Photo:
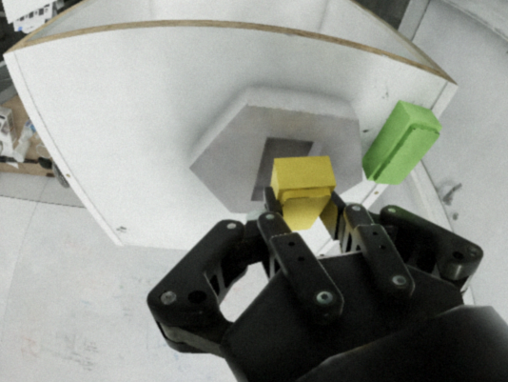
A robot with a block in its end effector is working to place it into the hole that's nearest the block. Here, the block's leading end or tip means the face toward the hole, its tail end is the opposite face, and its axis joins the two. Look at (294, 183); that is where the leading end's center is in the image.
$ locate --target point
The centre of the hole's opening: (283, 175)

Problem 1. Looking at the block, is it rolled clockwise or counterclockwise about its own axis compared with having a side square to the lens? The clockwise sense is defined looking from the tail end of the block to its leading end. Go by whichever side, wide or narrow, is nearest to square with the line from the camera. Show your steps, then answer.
Across its leading end, its midline runs from (270, 185) to (316, 182)
Square to the camera, that would run from (270, 187) to (317, 179)
So it's rolled about 13° clockwise
Final answer: Clockwise

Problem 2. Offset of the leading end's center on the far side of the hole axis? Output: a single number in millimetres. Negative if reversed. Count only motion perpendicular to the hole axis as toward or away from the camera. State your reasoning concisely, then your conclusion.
Leading end at (294, 183), hole at (283, 175)
Gap along the axis ≈ 8.5 mm
Pushed straight in, it lands at (292, 174)
Its miss has a component of 0.2 px to the near side
Scale that way ≈ 0.89 px/mm
Offset = 0.2 / 0.89 = 0.2 mm
Final answer: -0.2

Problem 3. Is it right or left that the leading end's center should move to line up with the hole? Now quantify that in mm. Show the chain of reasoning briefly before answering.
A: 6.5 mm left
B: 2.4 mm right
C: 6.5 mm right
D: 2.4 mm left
Leading end at (294, 183), hole at (283, 175)
Gap along the axis ≈ 8.5 mm
Pushed straight in, it lands at (292, 174)
Its miss has a component of 9.3 px right
Scale that way ≈ 1.44 px/mm
Offset = 9.3 / 1.44 = 6.5 mm
Final answer: A

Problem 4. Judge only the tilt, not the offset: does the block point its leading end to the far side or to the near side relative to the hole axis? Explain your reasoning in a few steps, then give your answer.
If it were straight, the block would be seen about 54° from end-on
It's seen about 63° from end-on
Its tail end leans 63 - 54 = 9° to the far side, so its leading end points to the near side
Final answer: Near side

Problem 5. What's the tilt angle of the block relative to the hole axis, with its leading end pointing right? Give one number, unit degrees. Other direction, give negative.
-1

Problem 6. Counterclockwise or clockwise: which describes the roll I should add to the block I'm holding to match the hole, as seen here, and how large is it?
Clockwise, 8°.

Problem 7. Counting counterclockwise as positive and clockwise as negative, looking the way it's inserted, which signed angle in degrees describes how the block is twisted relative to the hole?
8°

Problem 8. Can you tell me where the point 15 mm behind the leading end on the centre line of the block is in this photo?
(297, 204)

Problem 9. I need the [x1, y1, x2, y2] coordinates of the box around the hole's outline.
[250, 136, 324, 203]

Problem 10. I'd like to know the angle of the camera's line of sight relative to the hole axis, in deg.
52

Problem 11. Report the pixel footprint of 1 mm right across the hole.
1.4

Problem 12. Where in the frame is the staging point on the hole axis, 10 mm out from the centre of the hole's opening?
(284, 187)

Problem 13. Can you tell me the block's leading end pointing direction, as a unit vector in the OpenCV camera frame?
[-0.09, -0.88, 0.48]

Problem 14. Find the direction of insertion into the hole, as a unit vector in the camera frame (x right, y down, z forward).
[-0.04, -0.80, 0.60]

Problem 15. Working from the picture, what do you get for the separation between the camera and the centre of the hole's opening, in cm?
17.4 cm

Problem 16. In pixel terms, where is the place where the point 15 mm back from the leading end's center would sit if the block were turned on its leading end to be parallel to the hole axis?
(296, 202)
